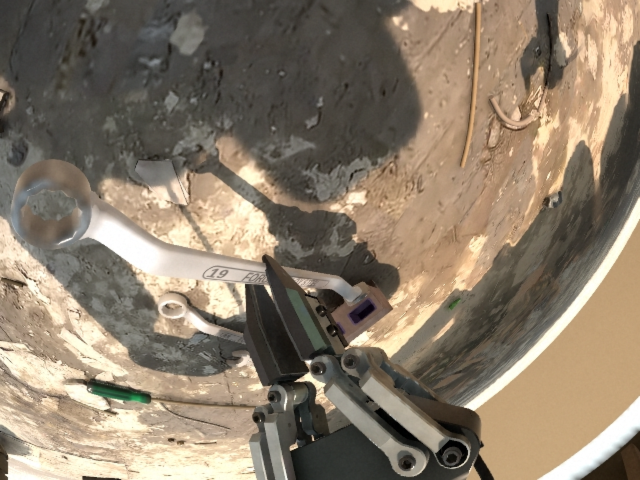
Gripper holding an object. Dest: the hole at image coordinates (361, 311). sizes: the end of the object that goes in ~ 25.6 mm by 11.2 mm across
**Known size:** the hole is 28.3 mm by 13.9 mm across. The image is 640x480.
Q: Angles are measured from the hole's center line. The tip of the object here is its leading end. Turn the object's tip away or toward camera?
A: toward
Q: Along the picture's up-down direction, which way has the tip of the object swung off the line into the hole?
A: Upward
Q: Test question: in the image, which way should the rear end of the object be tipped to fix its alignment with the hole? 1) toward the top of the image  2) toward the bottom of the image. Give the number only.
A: 1
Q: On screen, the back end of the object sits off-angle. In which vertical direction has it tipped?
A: Down
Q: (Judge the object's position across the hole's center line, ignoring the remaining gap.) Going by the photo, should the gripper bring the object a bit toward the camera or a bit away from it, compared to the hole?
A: A bit away from the camera, 4.5 mm.
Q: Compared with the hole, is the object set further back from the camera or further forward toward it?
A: Further forward
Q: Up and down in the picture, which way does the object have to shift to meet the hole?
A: Down
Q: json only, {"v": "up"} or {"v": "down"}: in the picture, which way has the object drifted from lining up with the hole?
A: {"v": "up"}
